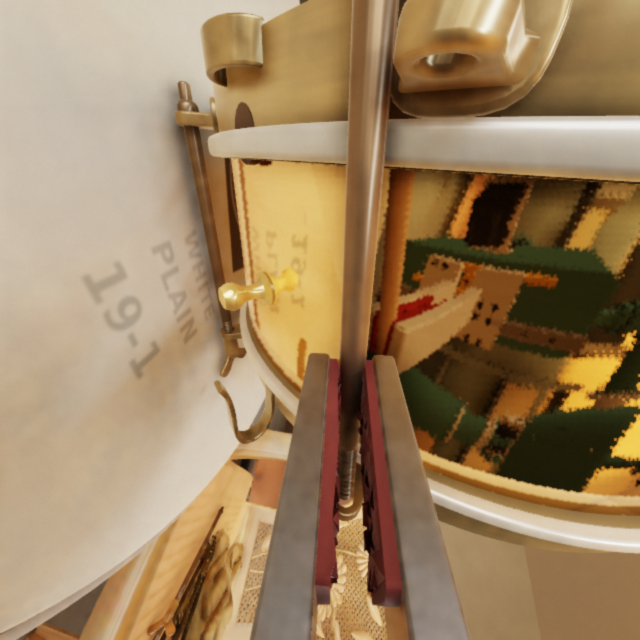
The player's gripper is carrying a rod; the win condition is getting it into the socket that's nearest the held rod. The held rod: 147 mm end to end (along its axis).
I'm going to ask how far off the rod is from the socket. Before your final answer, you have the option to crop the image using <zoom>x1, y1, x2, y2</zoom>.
<zoom>300, 430, 400, 530</zoom>
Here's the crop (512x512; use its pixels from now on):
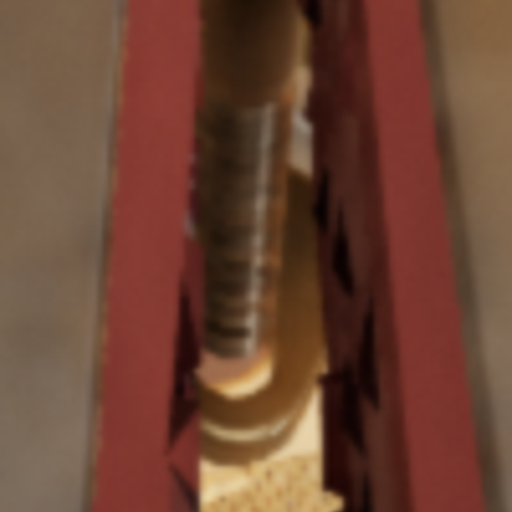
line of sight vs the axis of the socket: 24°
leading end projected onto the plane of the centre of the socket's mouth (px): [222, 338]
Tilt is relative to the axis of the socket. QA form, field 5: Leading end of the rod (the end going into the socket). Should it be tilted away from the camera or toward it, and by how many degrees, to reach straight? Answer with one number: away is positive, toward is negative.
4°
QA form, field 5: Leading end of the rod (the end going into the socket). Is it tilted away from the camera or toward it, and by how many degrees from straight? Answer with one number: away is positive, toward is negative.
-4°
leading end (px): [228, 315]
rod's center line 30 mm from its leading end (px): [248, 12]
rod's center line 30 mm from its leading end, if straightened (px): [286, 61]
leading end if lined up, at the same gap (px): [237, 314]
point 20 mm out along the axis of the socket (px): [267, 187]
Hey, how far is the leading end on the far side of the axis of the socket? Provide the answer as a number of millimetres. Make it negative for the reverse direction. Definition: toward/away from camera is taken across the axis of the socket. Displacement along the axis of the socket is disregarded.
0
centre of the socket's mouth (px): [232, 337]
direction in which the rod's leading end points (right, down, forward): [0.01, 0.90, 0.43]
